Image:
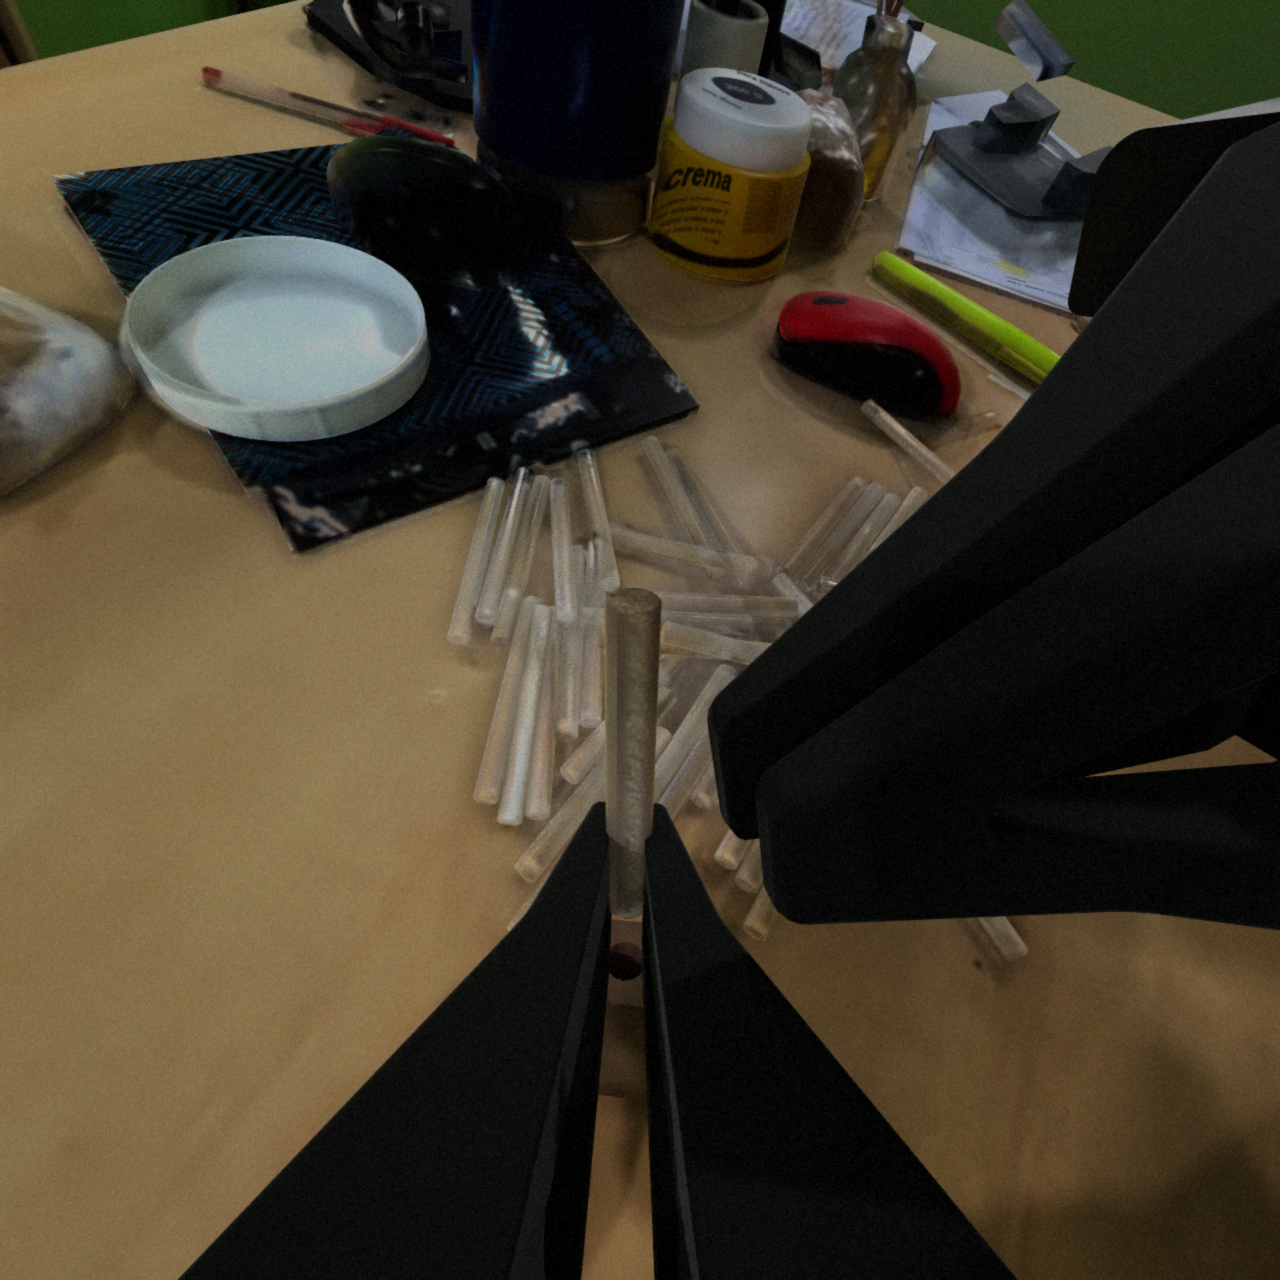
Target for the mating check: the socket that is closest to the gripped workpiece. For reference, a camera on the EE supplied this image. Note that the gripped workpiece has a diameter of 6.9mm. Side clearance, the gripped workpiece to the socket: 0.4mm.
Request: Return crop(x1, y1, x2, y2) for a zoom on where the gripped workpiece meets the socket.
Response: crop(430, 740, 860, 1170)
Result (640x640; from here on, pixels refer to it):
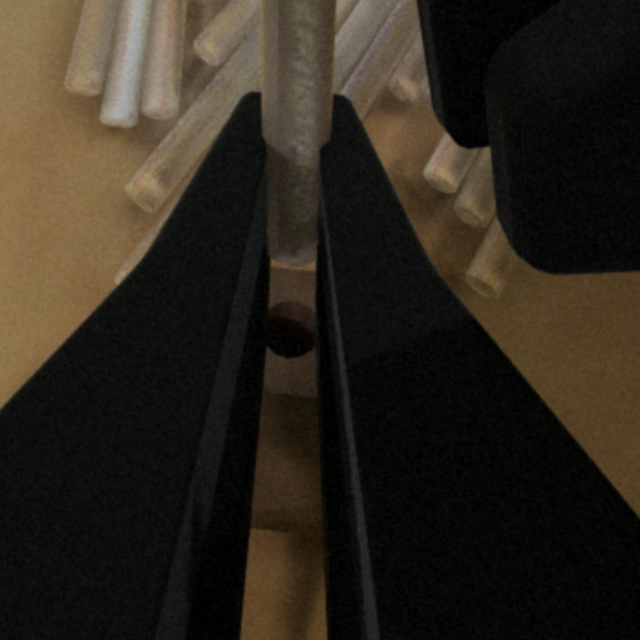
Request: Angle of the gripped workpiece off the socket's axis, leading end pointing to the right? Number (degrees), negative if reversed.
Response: +0.7
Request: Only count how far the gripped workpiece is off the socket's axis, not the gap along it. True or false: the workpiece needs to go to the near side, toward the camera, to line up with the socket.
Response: False
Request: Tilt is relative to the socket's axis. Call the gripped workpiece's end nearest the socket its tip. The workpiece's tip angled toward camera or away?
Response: toward
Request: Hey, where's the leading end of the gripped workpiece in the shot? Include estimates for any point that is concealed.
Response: [294, 241]
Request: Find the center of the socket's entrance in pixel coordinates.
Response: [290, 328]
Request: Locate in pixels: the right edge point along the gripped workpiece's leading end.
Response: [327, 242]
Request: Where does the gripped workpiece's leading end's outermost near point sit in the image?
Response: [293, 269]
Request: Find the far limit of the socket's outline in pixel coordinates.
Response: [291, 300]
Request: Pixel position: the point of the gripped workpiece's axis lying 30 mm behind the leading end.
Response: [298, 21]
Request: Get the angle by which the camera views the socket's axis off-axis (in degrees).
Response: 30.5°
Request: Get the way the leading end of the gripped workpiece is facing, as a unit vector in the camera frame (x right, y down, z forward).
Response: [-0.02, 0.87, 0.49]
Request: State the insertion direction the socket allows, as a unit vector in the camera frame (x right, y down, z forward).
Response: [-0.03, 0.84, 0.54]
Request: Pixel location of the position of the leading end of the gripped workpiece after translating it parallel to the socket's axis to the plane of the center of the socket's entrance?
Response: [290, 375]
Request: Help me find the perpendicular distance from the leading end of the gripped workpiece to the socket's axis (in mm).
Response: 6 mm
